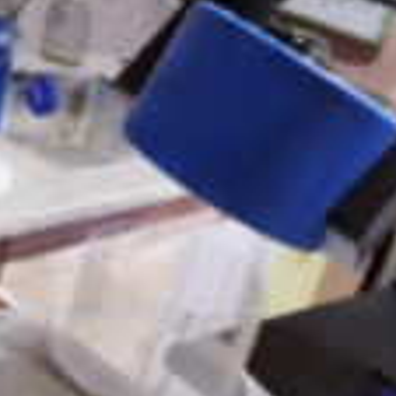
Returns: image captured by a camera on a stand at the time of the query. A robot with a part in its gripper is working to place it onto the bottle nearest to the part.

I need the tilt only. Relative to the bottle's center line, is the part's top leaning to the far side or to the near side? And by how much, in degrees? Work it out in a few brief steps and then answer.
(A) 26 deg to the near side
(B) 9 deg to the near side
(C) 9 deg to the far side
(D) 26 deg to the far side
If it were straight, the part would be seen about 72° from end-on
It's seen about 81° from end-on
Its top leans 81 - 72 = 9° to the far side, so its leading end points to the near side
So: C
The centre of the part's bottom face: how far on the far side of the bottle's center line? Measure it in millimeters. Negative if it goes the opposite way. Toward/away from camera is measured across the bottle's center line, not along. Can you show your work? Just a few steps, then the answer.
Leading end at (219, 189), bottle at (177, 264)
Gap along the axis ≈ 17.2 mm
Pushed straight on, it lands at (192, 272)
Its miss has a component of 3.4 px to the near side
Scale that way ≈ 2.16 px/mm
Offset = 3.4 / 2.16 = 1.6 mm
So: -1.6
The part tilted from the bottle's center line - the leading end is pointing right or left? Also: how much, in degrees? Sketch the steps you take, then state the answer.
Leading end at (219, 189)
20 mm back along its center line: (280, 93)
If it were straight, that would be at (253, 82)
The difference has a component of 29.2 px right
At about 5.83 px/mm, that's 29.2 / 5.83 = 5.0 mm
Its top leans asin(5.0 / 20) = 14° that way, so its leading end points left
So: Left, 14 deg
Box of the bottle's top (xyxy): [85, 222, 268, 317]
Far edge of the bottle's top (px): (189, 231)
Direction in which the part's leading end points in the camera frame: [-0.52, 0.83, 0.21]
